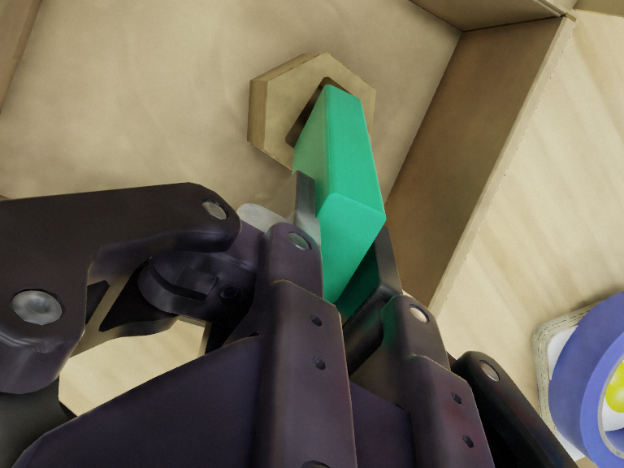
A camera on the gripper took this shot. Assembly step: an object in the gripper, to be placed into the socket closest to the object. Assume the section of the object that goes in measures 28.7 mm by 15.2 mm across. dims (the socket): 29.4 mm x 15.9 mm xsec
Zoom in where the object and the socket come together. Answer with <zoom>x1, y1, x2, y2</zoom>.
<zoom>170, 0, 540, 370</zoom>
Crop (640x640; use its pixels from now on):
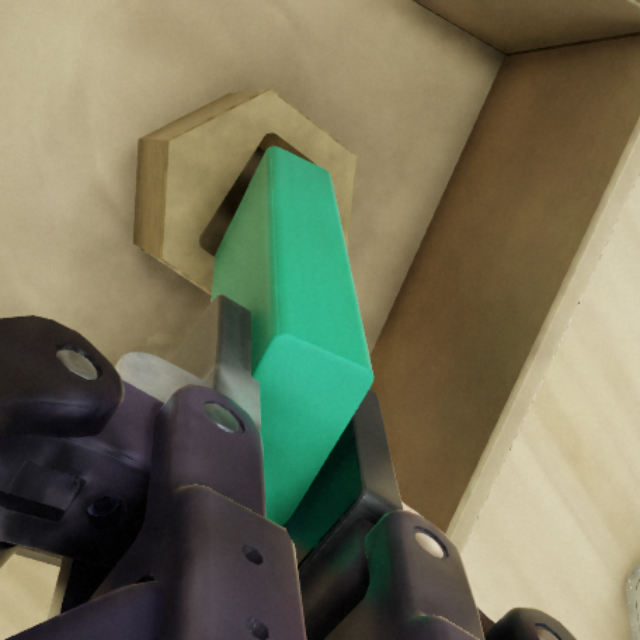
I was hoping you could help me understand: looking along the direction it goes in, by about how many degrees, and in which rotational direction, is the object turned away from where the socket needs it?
11° counterclockwise
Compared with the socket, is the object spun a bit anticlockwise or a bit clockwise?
anticlockwise
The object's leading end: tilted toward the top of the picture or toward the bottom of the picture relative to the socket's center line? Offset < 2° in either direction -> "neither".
up
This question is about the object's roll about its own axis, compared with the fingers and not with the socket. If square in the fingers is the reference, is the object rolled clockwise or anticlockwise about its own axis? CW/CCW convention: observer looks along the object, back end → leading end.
anticlockwise
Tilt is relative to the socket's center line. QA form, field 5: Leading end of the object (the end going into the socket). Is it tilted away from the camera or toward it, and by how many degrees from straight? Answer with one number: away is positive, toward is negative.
13°
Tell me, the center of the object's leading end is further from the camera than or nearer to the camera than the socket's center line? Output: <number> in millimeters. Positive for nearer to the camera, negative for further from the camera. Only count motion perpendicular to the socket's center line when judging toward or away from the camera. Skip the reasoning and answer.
-1
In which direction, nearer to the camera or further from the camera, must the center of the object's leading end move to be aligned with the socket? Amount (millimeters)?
1 mm nearer
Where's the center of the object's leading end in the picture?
x=271, y=217
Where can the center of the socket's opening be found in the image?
x=260, y=207
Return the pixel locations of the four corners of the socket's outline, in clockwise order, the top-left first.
x=269, y=128, x=324, y=170, x=252, y=282, x=195, y=243
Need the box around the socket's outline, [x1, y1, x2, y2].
[195, 128, 324, 282]
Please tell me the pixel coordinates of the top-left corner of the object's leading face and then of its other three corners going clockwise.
x=269, y=142, x=334, y=173, x=274, y=287, x=212, y=259
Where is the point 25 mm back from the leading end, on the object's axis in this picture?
x=273, y=260
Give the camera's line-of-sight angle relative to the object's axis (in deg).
19
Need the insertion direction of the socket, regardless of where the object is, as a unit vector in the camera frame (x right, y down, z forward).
[-0.28, -0.25, 0.93]
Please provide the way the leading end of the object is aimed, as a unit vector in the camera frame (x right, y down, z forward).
[0.01, -0.50, 0.87]
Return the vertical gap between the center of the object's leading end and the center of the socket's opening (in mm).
6
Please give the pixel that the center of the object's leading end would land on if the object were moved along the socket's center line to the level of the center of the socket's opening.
x=263, y=215
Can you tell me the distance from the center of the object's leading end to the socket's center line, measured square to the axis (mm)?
2
